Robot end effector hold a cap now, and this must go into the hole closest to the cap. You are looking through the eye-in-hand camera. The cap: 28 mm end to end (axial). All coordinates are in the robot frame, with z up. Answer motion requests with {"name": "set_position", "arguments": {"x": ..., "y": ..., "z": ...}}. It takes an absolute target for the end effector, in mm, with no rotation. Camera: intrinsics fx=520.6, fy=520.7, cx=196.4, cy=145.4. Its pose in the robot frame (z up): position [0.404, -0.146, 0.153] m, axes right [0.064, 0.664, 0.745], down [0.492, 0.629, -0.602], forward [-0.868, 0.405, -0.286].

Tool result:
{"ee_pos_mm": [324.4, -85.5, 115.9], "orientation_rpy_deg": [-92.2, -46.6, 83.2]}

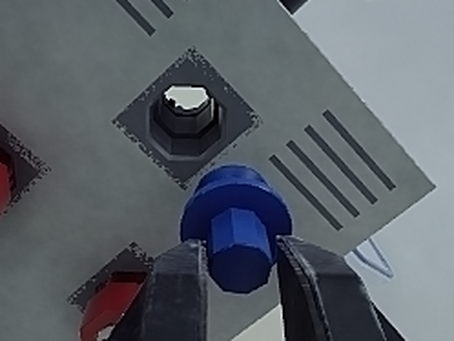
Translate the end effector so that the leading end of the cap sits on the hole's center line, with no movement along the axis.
{"name": "set_position", "arguments": {"x": 322.1, "y": -101.1, "z": 115.7}}
